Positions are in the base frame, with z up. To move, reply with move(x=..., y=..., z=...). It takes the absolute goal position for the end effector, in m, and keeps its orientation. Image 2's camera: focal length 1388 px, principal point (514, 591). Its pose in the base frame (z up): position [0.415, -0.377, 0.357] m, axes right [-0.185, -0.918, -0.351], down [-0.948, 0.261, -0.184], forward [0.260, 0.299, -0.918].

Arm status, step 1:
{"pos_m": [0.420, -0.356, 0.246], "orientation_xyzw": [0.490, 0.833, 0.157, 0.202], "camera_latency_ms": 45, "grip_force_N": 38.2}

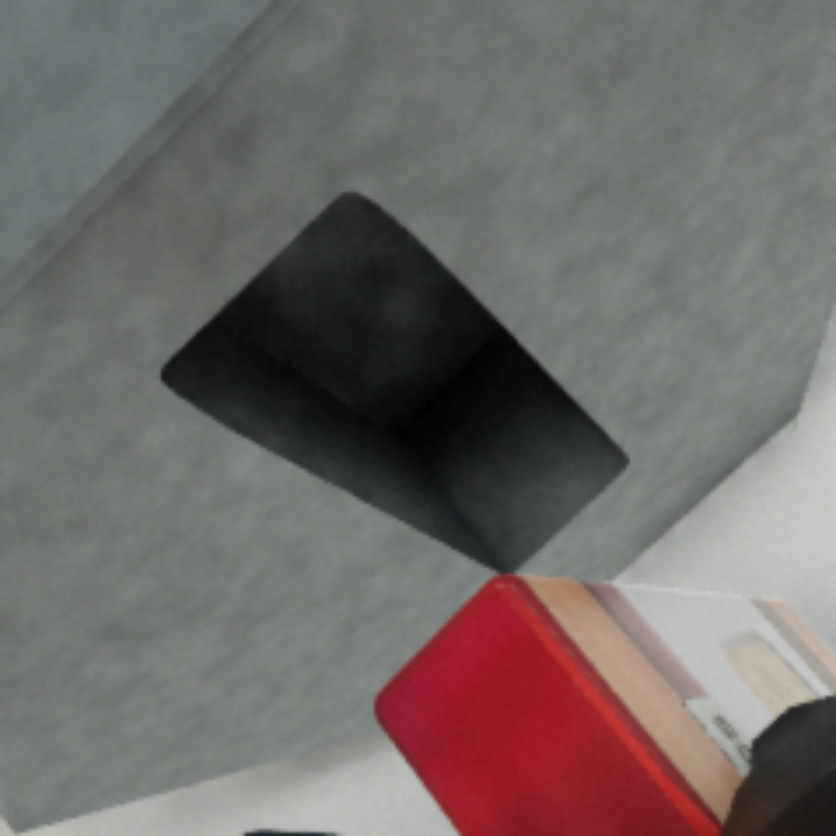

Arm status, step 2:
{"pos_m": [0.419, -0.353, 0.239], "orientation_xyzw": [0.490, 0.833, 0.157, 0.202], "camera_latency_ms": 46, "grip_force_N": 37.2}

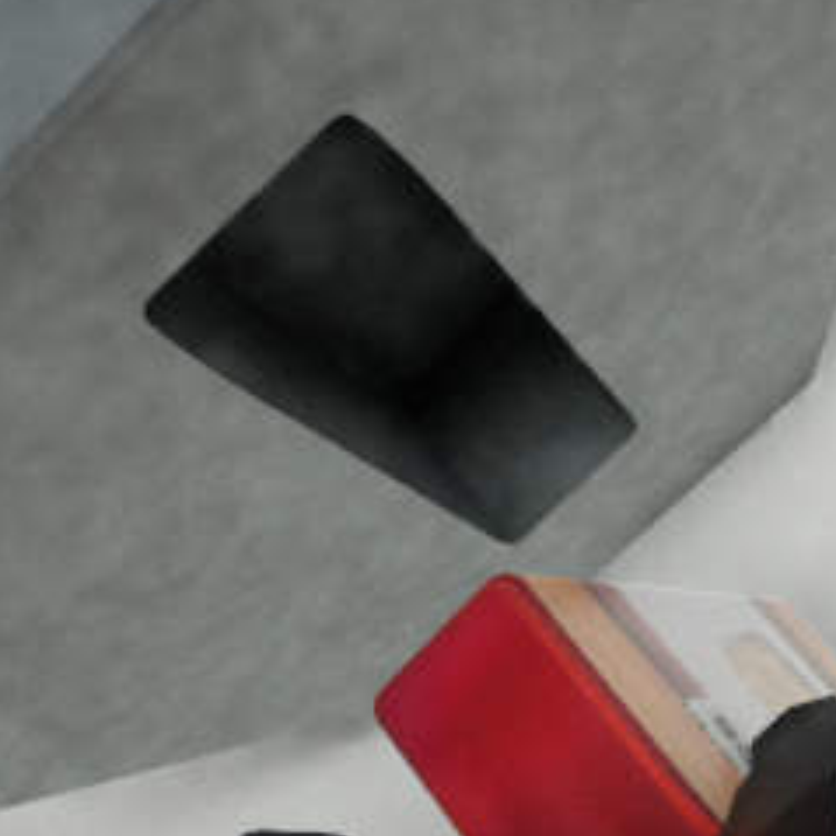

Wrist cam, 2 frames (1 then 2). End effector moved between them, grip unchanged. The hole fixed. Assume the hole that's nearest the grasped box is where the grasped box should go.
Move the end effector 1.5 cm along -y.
move(x=0.419, y=-0.368, z=0.239)
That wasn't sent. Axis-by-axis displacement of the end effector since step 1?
[-0.001, 0.003, -0.007]
